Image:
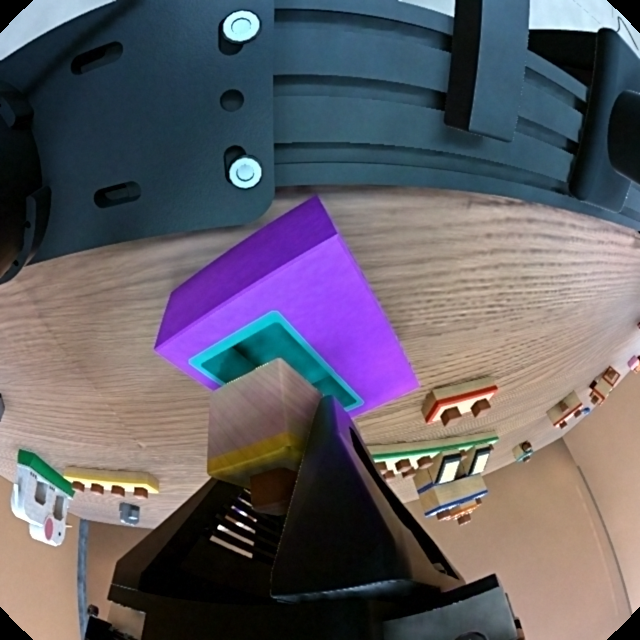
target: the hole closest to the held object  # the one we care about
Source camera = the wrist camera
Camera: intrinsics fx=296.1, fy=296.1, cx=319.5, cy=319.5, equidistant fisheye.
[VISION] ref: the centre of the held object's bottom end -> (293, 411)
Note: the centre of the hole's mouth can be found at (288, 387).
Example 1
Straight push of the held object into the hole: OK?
Not yet. Shift the held object 2.3 mm toward the viewer. Then slide it straight in.
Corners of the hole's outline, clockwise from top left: (199, 364), (277, 320), (357, 401), (295, 427)
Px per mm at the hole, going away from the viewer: 1.3
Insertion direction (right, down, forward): [-0.18, -0.67, 0.72]
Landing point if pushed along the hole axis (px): (290, 390)
